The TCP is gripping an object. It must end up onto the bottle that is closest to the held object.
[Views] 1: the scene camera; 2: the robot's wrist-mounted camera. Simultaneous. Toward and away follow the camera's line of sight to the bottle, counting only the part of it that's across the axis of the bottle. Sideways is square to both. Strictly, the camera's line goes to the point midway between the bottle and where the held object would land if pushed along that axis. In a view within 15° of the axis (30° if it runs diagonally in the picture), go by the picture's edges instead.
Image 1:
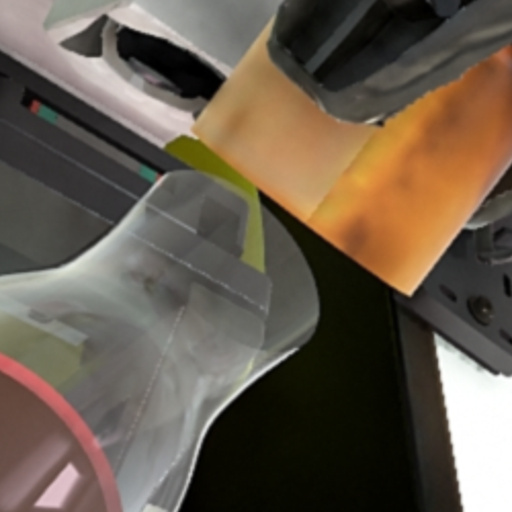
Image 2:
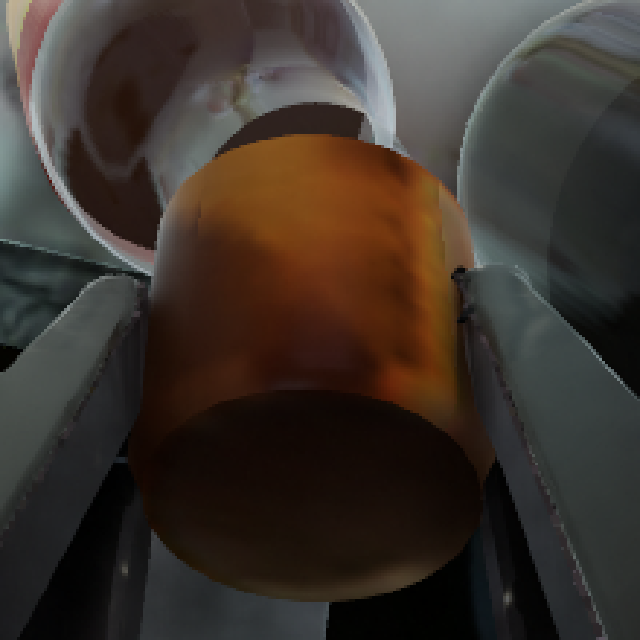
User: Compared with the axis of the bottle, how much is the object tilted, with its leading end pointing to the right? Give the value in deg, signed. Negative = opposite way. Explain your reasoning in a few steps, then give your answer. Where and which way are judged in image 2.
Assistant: Leading end at (313, 254)
20 mm back along its center line: (312, 417)
If it were straight, that would be at (371, 329)
The difference has a component of 50.0 px to the left
At about 10.93 px/mm, that's 50.0 / 10.93 = 4.6 mm
Its rear end leans asin(4.6 / 20) = 13° that way, so its leading end points to the right
Answer: 13

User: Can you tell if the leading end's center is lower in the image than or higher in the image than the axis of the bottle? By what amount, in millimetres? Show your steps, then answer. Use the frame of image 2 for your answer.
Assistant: Leading end at (313, 254), bottle at (309, 219)
Gap along the axis ≈ 9.9 mm
Pushed straight on, it lands at (290, 225)
Its miss has a component of 4.1 px toward the bottom of the picture
Scale that way ≈ 8.98 px/mm
Offset = 4.1 / 8.98 = 0.5 mm
Answer: Lower, 0.5 mm

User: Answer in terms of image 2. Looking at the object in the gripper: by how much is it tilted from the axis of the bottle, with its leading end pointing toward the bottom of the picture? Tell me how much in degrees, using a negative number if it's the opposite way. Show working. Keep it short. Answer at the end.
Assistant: Leading end at (313, 254)
20 mm back along its center line: (312, 417)
If it were straight, that would be at (371, 329)
The difference has a component of 96.8 px toward the bottom of the picture
At about 10.84 px/mm, that's 96.8 / 10.84 = 8.9 mm
Its rear end leans asin(8.9 / 20) = 26° that way, so its leading end points toward the top of the picture
Answer: -26

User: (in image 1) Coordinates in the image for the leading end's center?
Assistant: (302, 213)

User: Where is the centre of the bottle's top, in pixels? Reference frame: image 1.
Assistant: (236, 258)

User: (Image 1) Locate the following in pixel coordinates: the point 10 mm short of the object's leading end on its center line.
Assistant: (353, 145)

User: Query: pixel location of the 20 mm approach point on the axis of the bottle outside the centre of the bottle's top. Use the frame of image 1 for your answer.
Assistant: (348, 161)

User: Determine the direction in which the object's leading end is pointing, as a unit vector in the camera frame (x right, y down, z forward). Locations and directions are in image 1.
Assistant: [-0.61, 0.79, 0.05]

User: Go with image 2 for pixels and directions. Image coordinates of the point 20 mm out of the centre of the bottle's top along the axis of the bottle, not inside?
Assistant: (362, 283)

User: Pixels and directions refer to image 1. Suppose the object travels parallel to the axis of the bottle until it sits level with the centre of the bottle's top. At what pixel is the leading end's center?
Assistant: (249, 259)
